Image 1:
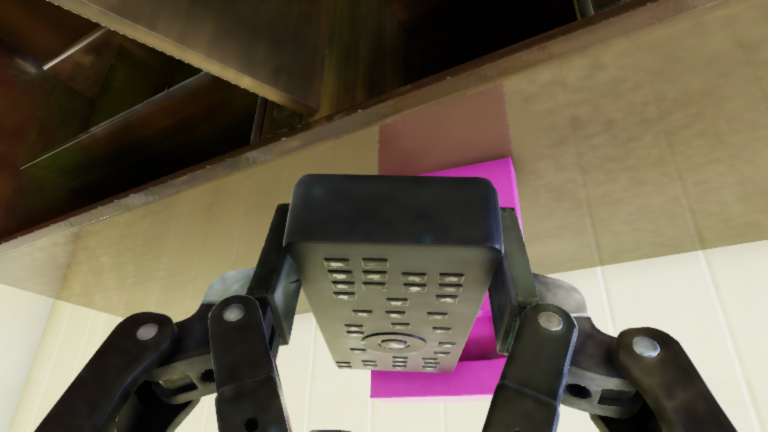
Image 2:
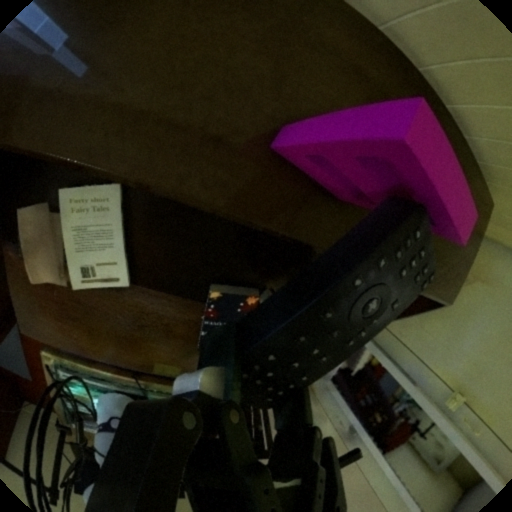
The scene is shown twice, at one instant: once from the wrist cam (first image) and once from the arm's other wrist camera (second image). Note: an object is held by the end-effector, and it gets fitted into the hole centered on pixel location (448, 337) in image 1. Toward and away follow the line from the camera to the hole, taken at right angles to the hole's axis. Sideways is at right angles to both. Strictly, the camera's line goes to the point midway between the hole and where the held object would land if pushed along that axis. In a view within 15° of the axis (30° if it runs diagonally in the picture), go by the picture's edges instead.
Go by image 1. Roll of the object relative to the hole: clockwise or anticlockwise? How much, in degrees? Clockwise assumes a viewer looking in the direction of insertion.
Clockwise, 1°

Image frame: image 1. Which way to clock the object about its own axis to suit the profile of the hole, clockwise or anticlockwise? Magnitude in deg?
Anticlockwise, 1°

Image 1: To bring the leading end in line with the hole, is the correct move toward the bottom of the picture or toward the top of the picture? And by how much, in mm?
Up, 6 mm

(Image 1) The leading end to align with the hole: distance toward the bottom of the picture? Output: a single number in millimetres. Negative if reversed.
-6

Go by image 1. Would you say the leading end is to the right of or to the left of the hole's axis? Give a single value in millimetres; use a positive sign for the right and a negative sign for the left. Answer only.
-25

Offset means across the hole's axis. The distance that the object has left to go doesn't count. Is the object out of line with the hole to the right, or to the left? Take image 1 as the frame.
left

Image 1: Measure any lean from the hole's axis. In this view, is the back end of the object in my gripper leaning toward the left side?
No

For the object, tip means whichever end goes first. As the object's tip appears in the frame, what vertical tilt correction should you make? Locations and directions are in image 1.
Tip tilted up

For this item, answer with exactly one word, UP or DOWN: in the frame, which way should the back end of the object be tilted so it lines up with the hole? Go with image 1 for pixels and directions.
DOWN
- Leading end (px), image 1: [395, 349]
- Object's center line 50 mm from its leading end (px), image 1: [394, 315]
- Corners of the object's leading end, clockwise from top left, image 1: [344, 326], [448, 329], [449, 373], [340, 369]
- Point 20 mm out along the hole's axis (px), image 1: [437, 327]
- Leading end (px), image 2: [419, 235]
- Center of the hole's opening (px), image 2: [400, 192]
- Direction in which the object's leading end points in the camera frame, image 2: [0.77, -0.63, -0.08]
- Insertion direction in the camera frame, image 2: [0.51, -0.84, -0.20]
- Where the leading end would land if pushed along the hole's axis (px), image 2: [427, 220]
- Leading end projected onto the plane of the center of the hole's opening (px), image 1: [402, 353]

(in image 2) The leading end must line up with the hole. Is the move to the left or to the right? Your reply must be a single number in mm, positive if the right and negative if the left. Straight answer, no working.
-20

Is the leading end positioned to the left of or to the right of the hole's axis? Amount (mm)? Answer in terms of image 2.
Right, 20 mm
